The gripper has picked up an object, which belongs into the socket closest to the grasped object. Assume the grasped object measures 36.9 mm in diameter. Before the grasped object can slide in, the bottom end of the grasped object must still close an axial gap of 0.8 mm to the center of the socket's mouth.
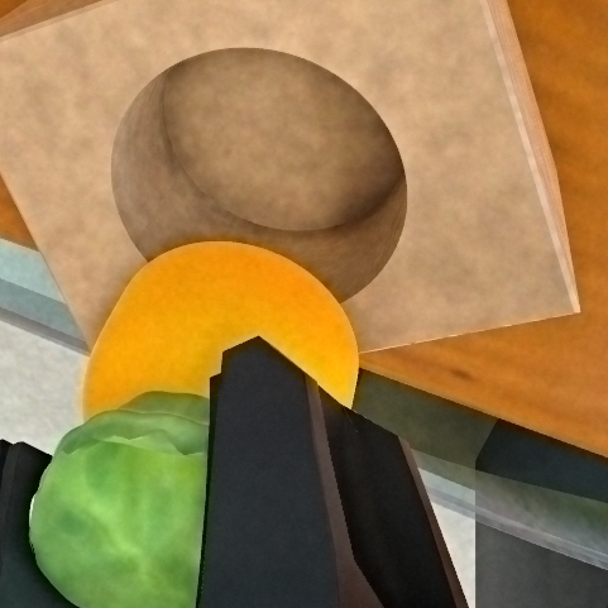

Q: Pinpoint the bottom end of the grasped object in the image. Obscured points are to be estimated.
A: (235, 345)

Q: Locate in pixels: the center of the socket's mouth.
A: (254, 191)

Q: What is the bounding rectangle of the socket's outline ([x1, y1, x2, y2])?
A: [111, 47, 407, 318]

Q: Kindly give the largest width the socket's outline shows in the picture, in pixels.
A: 302 px

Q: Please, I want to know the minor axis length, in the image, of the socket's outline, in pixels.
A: 263 px

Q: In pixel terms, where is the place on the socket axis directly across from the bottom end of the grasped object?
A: (252, 194)

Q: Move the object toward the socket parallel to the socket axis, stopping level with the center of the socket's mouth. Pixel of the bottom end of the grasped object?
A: (236, 342)

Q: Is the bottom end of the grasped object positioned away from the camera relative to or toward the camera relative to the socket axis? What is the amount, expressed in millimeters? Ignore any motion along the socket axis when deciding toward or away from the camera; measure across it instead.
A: away, 25.1 mm

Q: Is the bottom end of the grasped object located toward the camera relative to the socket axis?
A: no

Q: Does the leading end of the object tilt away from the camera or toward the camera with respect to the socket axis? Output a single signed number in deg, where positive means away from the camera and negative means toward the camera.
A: +1

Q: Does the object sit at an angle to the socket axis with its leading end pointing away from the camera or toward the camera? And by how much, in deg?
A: away, 1 degree

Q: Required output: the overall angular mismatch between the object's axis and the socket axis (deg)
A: 1 degree
